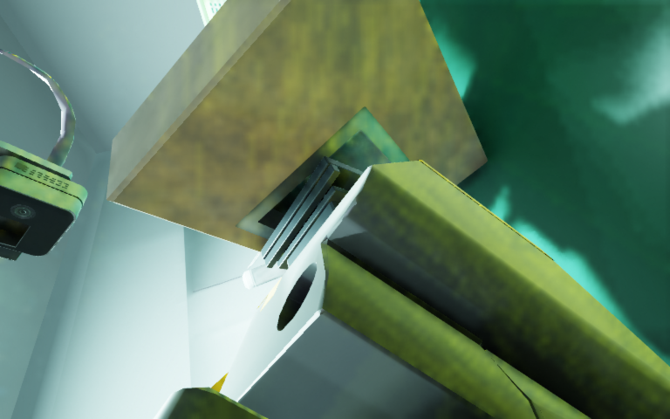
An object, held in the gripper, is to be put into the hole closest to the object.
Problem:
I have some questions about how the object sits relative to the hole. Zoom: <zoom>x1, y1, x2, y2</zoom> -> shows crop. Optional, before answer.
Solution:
<zoom>150, 30, 510, 390</zoom>
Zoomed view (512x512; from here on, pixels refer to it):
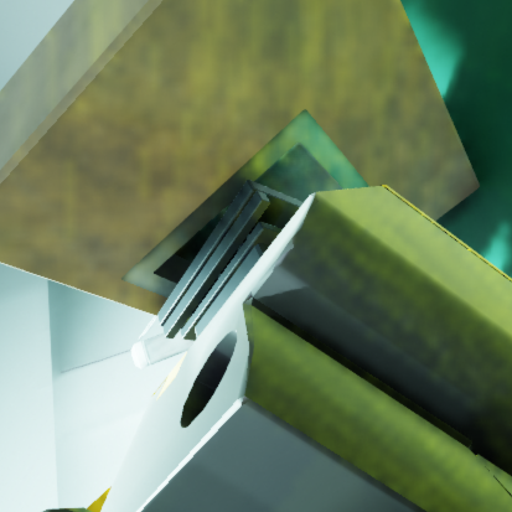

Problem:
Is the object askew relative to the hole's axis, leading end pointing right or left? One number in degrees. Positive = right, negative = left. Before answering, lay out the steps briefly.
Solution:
Leading end at (272, 272)
10 mm back along its center line: (286, 300)
If it were straight, that would be at (287, 301)
The difference has a component of 0.5 px left
At about 4.08 px/mm, that's 0.5 / 4.08 = 0.1 mm
Its back end leans asin(0.1 / 10) = 1° that way, so its leading end points right
Final answer: 1

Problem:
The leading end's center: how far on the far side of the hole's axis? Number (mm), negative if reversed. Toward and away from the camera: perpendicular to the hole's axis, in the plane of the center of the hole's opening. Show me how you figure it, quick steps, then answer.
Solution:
Leading end at (272, 272), hole at (278, 249)
Gap along the axis ≈ 4.1 mm
Pushed straight in, it lands at (266, 261)
Its miss has a component of 4.3 px farther from the camera
Scale that way ≈ 2.29 px/mm
Offset = 4.3 / 2.29 = 1.9 mm
Final answer: 1.9

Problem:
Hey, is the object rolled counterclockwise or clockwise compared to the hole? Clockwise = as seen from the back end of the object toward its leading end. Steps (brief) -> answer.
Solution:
Across its leading end, its midline runs from (229, 326) to (322, 208)
Matched to the hole, that would run from (213, 321) to (336, 218)
So it's rolled about 16° counterclockwise
Final answer: Counterclockwise

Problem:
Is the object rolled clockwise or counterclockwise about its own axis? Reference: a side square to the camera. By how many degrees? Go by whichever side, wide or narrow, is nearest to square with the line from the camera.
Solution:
Counterclockwise, 36°

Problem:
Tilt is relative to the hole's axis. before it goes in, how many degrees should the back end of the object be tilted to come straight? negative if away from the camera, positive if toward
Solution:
-5°
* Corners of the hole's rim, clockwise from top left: (152, 273), (299, 140), (381, 230), (265, 321)
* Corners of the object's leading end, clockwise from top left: (247, 177), (380, 233), (289, 336), (156, 314)
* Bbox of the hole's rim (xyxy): [152, 140, 381, 321]
